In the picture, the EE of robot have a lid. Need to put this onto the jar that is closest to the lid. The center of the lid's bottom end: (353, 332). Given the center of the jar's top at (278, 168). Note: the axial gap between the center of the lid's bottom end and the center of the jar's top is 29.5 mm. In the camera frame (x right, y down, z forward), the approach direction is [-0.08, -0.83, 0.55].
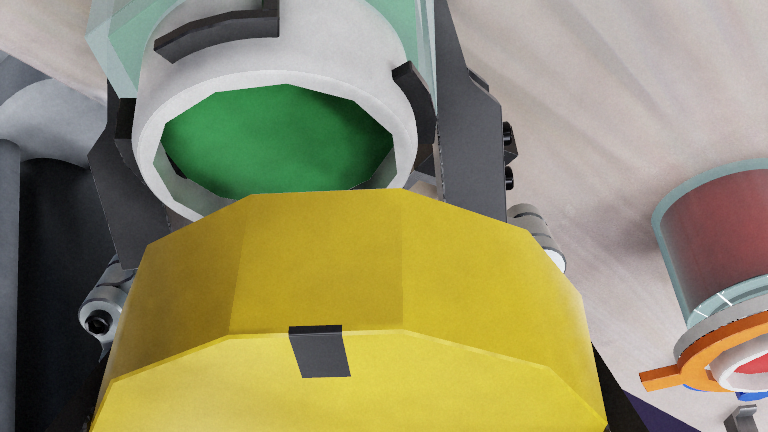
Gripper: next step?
Tilt the lid's back end 5° right and 6° farther from the camera, pivoting on its leading end. Shift the lid 10.4 mm left. Then guide it straight on.
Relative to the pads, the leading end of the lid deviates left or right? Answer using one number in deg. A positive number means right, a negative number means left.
0
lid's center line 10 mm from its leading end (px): (351, 399)
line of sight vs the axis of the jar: 52°
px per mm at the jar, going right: 6.2
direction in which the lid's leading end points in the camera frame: [0.00, -0.77, 0.64]
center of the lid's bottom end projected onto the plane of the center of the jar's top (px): (343, 167)
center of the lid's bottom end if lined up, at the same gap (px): (279, 336)
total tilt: 8°
